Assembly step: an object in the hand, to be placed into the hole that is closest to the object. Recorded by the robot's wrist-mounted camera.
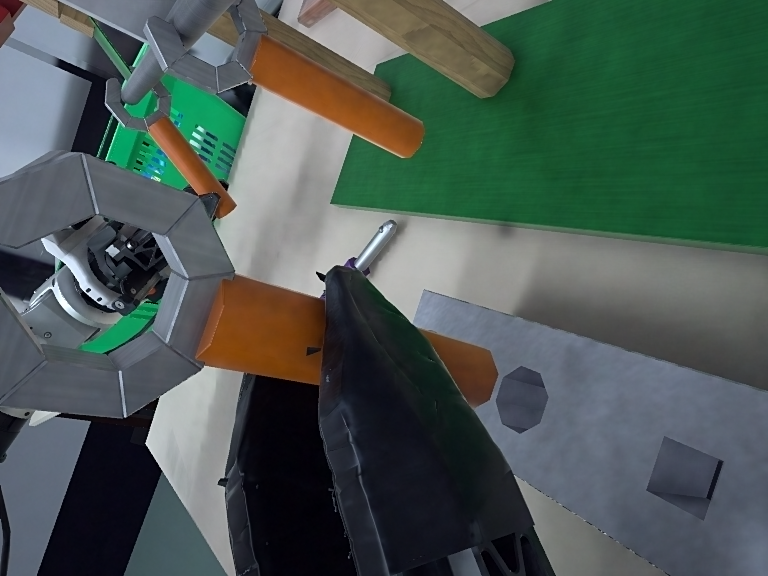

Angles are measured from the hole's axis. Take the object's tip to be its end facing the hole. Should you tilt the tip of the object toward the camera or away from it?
toward
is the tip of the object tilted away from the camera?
yes
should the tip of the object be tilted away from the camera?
no
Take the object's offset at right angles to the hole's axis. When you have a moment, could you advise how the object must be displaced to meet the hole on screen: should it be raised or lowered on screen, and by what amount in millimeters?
Lowered, 2.6 mm
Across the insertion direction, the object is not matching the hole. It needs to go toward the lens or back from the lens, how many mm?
Back from the lens, 9.9 mm.
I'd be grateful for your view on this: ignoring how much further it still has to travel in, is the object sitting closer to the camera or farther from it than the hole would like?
closer
